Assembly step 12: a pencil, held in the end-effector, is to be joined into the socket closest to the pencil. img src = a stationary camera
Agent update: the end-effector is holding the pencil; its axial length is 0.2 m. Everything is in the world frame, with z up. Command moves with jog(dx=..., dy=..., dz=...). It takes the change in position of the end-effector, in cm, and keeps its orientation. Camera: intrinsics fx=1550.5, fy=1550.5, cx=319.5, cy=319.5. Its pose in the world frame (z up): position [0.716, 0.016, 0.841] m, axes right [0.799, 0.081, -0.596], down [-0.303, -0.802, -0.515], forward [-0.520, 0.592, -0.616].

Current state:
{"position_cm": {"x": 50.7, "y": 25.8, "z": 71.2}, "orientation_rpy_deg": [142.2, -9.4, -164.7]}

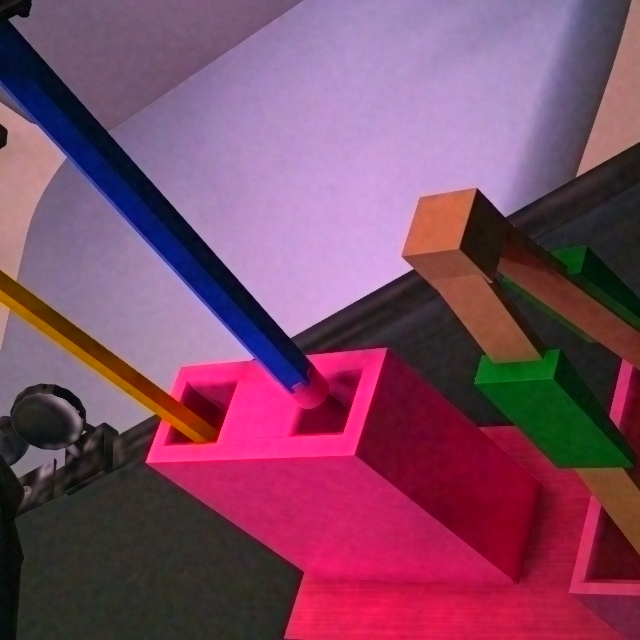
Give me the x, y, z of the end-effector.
{"x": 50.7, "y": 25.8, "z": 71.2}

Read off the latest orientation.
[142.2, -9.4, -164.7]
